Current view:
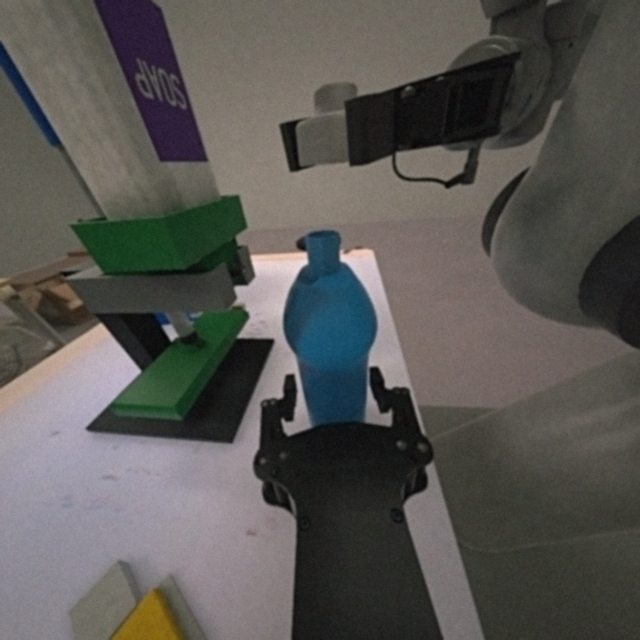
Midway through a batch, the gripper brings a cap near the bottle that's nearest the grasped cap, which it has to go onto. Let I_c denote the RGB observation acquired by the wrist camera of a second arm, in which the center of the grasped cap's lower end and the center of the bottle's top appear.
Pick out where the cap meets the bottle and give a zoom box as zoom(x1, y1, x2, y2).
zoom(230, 30, 490, 290)
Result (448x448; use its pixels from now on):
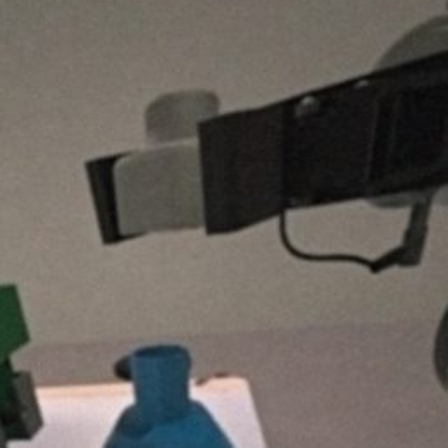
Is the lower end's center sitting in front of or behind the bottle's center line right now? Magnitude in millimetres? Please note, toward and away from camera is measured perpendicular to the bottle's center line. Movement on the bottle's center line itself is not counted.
2.1 mm behind
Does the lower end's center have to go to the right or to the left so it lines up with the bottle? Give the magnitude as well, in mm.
9.1 mm left
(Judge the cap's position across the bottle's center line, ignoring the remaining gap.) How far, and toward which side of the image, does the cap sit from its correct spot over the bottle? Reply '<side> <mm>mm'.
right 9.1mm
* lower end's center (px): [184, 229]
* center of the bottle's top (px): [158, 351]
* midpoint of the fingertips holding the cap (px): [160, 189]
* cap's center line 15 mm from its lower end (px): [182, 152]
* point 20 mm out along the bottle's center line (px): [152, 275]
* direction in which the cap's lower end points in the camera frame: [0.08, 0.82, 0.57]
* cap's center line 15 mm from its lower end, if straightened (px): [181, 152]
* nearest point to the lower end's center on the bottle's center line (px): [149, 232]
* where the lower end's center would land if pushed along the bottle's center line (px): [188, 347]
